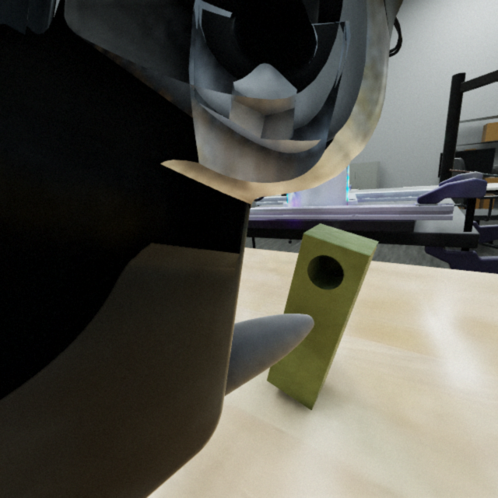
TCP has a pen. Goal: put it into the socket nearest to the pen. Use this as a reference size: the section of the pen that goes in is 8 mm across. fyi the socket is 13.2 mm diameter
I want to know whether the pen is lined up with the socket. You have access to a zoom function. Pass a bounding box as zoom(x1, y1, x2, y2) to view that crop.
zoom(220, 240, 440, 460)
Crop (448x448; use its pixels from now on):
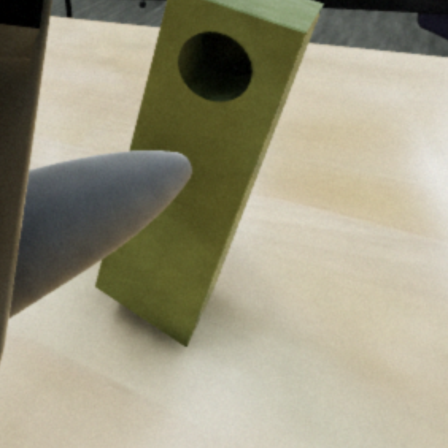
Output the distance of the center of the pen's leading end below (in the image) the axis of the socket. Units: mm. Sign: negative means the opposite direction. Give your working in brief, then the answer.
Leading end at [178, 167], socket at [213, 67]
Gap along the axis ≈ 22.0 mm
Pushed straight in, it lands at [223, 107]
Its miss has a component of 37.1 px toward the bottom of the picture
Scale that way ≈ 5.1 px/mm
Offset = 37.1 / 5.1 = 7.3 mm
Final answer: 7.3
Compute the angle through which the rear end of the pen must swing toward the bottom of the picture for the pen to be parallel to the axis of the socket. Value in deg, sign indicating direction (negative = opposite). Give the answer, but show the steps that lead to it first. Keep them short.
Leading end at [178, 167]
30 mm back along its center line: [75, 214]
If it were straight, that would be at [69, 313]
The difference has a component of 83.9 px toward the top of the picture
At about 8.05 px/mm, that's 83.9 / 8.05 = 10.4 mm
Its rear end leans asin(10.4 / 30) = 20° that way, so its leading end points toward the bottom of the picture
Final answer: 20
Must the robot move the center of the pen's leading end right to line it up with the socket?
No
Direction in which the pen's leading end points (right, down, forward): [0.53, 0.08, 0.84]
